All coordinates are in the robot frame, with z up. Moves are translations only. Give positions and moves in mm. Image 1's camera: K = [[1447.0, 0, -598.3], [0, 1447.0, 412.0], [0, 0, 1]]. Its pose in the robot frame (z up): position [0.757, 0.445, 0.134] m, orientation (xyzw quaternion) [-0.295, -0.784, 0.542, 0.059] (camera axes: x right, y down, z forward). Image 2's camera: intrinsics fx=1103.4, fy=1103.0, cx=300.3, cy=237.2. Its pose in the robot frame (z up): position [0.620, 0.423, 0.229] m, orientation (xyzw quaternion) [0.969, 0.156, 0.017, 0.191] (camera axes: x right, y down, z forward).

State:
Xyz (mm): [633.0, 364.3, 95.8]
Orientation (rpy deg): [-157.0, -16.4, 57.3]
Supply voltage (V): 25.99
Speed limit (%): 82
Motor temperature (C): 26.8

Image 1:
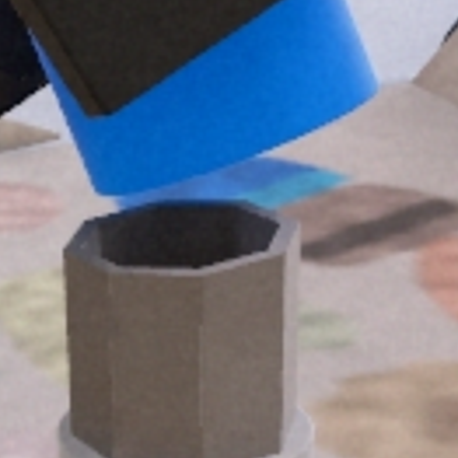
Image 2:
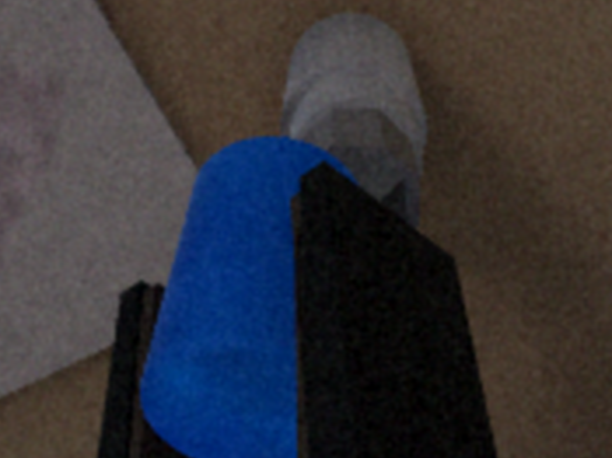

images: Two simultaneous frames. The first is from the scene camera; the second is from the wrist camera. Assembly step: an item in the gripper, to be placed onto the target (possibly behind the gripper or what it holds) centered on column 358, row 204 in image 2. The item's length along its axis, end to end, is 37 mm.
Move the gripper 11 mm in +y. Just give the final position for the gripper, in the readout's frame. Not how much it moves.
[633.0, 375.3, 95.8]
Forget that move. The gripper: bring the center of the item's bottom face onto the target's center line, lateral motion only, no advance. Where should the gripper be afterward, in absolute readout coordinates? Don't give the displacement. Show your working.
Now at [633.0, 364.3, 95.8]
Move by [11.2, 1.9, 0.0]
x: 633.0 + 11.2 = 644.2
y: 364.3 + 1.9 = 366.2
z: 95.8 + 0.0 = 95.8
Final answer: [644.2, 366.2, 95.8]
